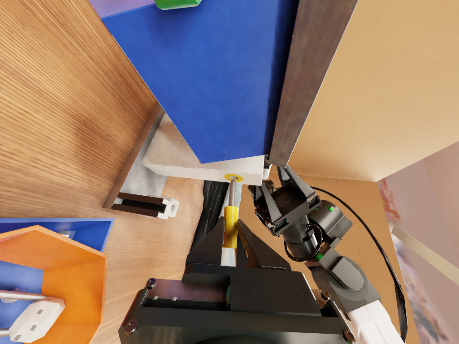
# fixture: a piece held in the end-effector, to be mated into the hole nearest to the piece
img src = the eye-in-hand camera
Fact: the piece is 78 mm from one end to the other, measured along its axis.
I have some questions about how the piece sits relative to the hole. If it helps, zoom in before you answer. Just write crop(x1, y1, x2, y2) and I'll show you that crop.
crop(180, 150, 280, 250)
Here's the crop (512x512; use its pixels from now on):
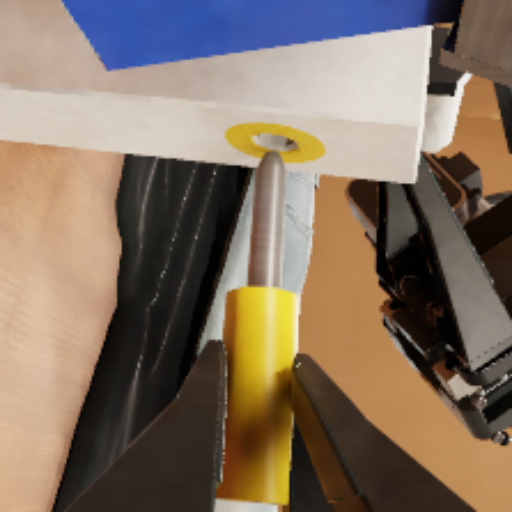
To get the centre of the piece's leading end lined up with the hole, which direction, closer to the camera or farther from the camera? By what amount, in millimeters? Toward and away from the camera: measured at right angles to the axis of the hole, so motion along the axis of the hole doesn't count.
farther, 0.1 mm
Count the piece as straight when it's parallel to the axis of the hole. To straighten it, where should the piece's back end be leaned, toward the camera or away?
It should be leaned away from the camera.
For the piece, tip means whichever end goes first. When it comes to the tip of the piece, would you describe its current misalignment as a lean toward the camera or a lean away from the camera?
Away
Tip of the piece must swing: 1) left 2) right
2
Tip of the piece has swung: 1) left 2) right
1
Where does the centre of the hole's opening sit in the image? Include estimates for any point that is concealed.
(274, 143)
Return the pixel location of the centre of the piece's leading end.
(272, 153)
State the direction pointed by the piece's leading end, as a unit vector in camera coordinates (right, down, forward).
[0.07, -0.87, 0.48]
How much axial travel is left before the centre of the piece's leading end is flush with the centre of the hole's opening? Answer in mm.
2.9 mm
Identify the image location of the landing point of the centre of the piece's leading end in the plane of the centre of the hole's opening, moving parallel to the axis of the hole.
(274, 143)
